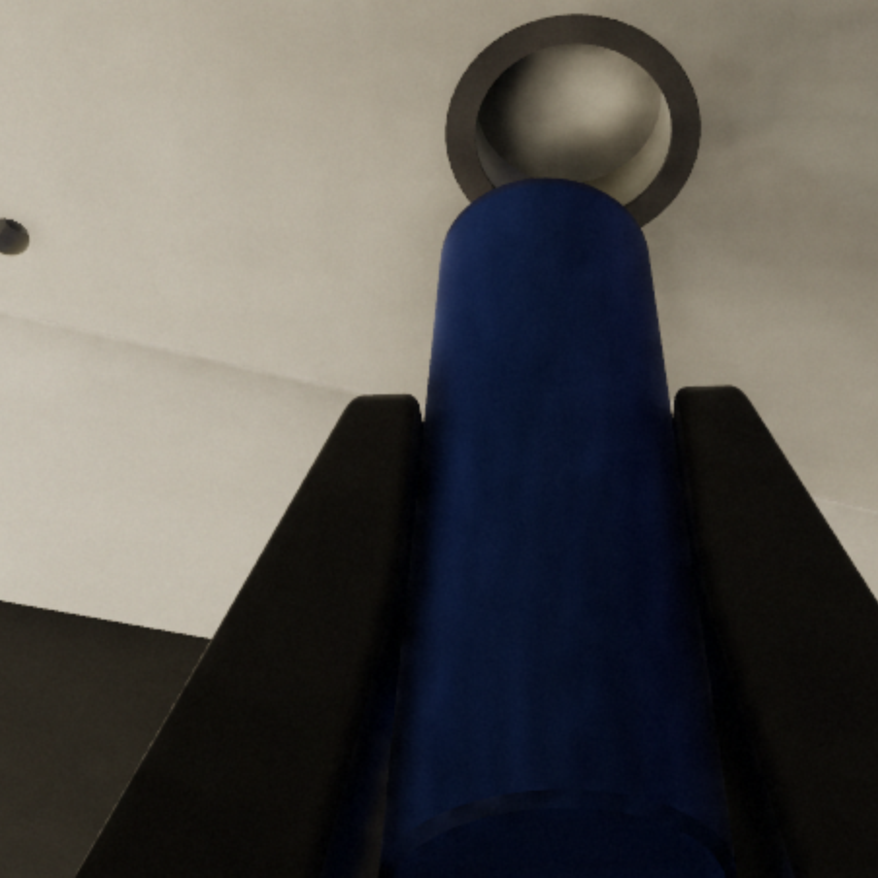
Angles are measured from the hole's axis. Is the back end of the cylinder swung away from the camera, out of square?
Yes
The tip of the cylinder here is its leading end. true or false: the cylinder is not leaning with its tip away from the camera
true
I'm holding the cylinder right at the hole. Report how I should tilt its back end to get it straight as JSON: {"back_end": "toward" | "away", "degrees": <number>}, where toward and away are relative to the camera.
{"back_end": "toward", "degrees": 5}
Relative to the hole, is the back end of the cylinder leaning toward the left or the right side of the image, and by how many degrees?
Toward the left side, 2 degrees
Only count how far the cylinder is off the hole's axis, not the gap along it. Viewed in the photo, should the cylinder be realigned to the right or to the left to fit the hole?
Right
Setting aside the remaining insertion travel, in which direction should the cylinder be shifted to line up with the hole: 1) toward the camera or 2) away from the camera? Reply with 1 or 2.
1
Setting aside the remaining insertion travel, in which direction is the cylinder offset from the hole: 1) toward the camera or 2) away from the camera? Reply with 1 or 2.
2
